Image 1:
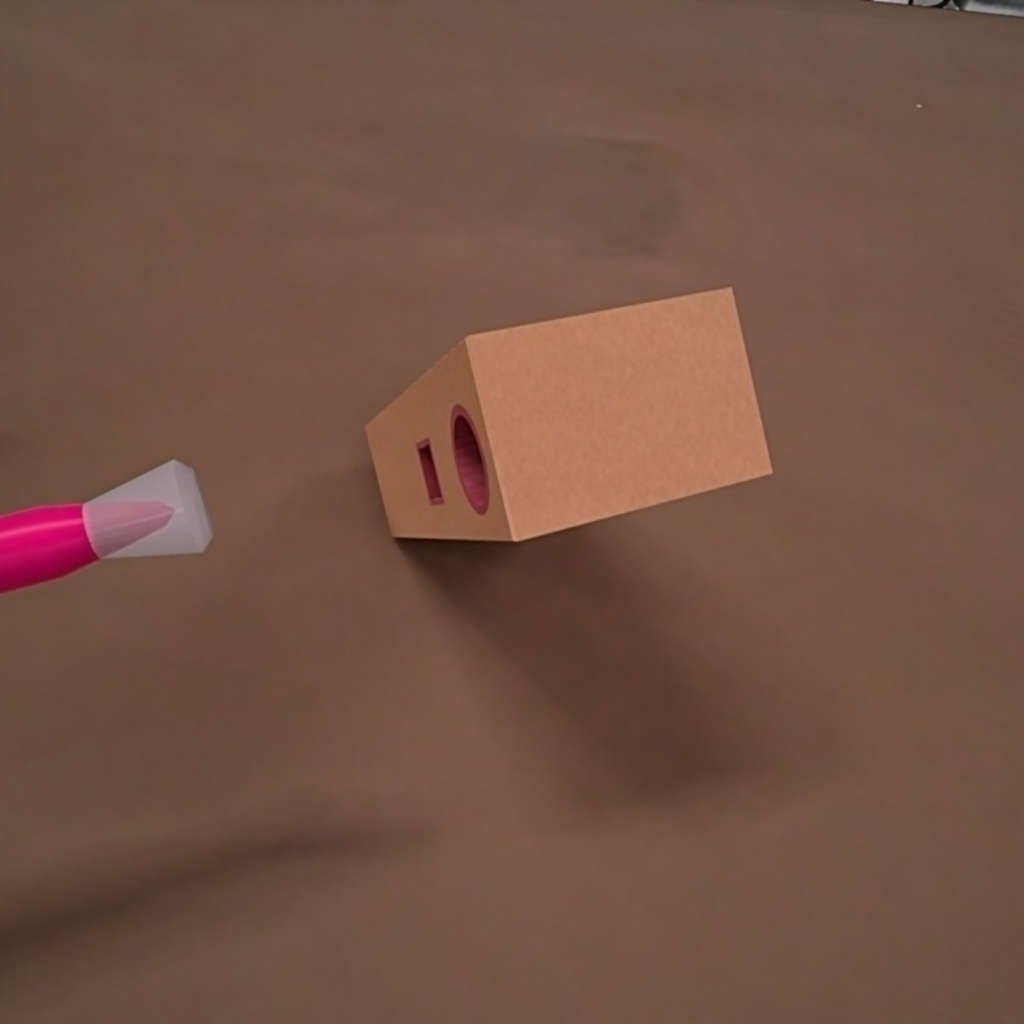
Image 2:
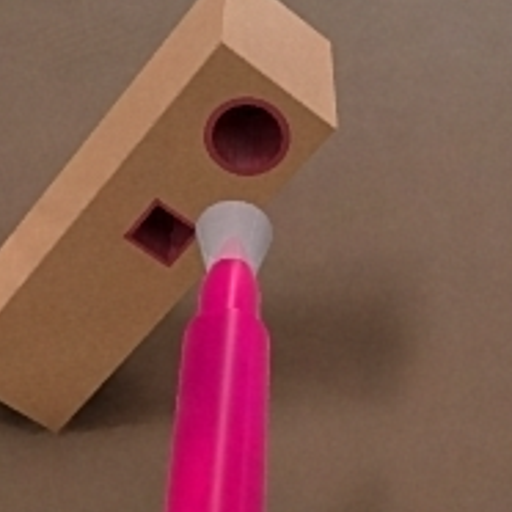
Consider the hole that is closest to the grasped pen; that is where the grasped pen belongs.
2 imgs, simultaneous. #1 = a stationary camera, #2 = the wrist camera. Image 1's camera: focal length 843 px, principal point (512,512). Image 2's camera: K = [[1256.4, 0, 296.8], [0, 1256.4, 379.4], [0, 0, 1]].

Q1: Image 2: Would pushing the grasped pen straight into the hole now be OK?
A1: No. Tilt the grasped pen's back end 3.9° closer to the camera, pivoting on its leading end. Shift the grasped pen 0.17 cm right and 0.24 cm farther from the camera. Then guide it straight in.
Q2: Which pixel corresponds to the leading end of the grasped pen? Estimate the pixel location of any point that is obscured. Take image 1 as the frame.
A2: (202,503)
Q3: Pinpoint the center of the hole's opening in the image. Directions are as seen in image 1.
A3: (469,460)
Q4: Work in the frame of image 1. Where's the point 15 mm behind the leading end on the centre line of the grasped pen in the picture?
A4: (100,529)
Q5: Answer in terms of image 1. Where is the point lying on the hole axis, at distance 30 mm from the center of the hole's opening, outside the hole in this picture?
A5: (293,500)
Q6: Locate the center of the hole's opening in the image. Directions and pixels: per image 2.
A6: (247,137)
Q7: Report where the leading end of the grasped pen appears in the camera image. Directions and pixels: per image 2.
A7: (234,227)
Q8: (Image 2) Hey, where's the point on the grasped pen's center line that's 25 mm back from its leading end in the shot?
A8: (229,306)
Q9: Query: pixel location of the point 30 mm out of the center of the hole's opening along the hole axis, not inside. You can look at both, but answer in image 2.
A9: (244,204)
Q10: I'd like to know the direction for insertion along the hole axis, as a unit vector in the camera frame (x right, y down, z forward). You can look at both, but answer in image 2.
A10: [-0.01, -0.61, 0.79]
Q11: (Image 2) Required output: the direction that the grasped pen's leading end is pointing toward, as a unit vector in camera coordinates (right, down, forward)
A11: [0.00, -0.66, 0.75]
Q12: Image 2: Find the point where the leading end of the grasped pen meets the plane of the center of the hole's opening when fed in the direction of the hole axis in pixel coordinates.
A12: (239,127)
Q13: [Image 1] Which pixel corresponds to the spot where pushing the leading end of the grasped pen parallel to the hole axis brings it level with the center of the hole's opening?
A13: (466,443)
